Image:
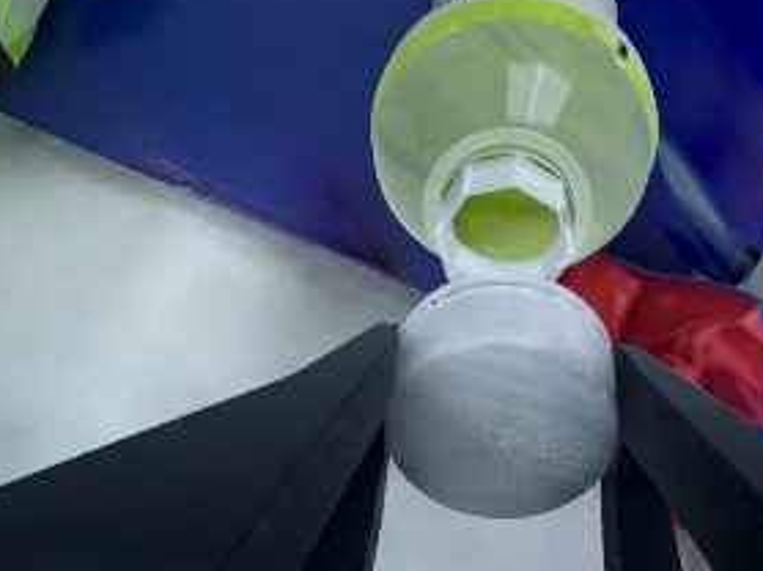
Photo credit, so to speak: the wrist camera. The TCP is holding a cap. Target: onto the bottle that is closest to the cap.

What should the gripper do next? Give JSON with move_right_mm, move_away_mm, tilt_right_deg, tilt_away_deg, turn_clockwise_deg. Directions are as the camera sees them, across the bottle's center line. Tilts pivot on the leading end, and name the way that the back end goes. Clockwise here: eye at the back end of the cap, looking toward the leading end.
{"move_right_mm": -0.6, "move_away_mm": -2.1, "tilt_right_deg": 0, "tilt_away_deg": -1, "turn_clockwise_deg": 0}
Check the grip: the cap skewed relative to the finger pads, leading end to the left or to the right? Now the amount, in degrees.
Right, 1°
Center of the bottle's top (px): (505, 244)
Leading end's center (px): (504, 366)
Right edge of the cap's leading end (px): (612, 371)
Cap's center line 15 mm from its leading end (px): (500, 434)
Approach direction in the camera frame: [-0.01, -0.56, 0.83]
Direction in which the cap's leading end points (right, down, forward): [0.00, -0.56, 0.83]
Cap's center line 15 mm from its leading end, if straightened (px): (501, 433)
